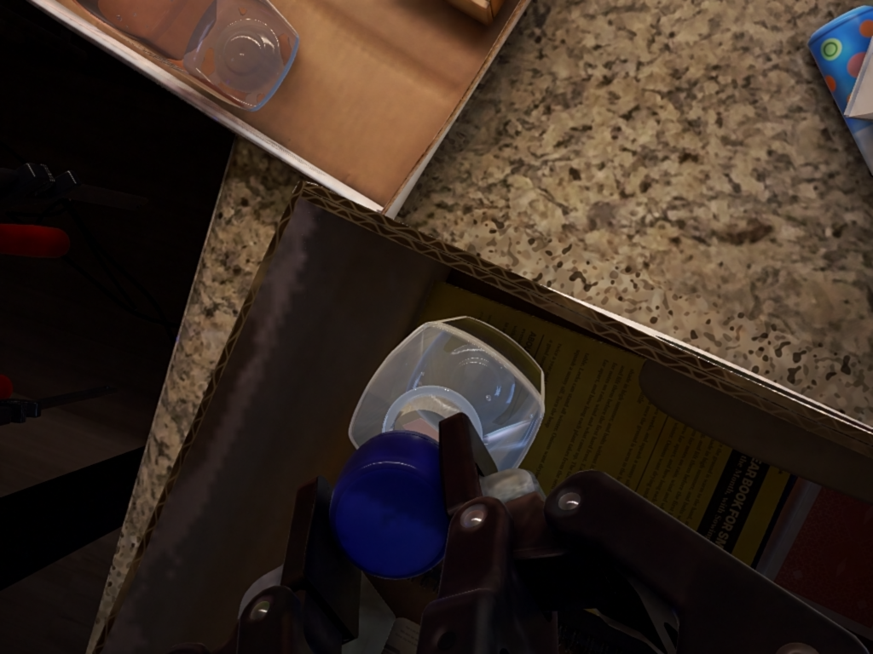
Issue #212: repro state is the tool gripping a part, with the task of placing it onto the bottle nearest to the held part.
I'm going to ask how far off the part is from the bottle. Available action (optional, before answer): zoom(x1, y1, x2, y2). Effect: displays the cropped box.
zoom(270, 390, 510, 630)
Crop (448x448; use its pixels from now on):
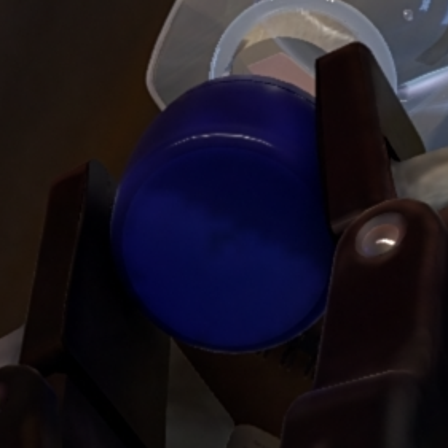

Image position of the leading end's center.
(250, 178)

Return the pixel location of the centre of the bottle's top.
(284, 107)

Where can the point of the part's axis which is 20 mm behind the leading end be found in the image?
(228, 240)

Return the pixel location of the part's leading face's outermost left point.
(140, 176)

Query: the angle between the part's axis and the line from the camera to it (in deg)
23°

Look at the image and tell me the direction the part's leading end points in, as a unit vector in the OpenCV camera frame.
[0.08, -0.16, 0.98]

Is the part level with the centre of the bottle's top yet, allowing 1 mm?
No

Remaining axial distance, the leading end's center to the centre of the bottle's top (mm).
33.6 mm

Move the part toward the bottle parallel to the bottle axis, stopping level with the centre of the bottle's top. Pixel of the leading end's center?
(290, 125)

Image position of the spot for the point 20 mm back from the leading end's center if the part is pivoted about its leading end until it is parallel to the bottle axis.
(218, 219)

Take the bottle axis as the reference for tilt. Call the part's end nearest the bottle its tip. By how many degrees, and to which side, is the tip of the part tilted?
4° to the left

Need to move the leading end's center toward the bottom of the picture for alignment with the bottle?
No

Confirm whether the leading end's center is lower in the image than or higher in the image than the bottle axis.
Lower

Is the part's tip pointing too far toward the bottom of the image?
No

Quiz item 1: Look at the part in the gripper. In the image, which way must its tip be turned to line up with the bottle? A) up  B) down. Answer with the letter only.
B
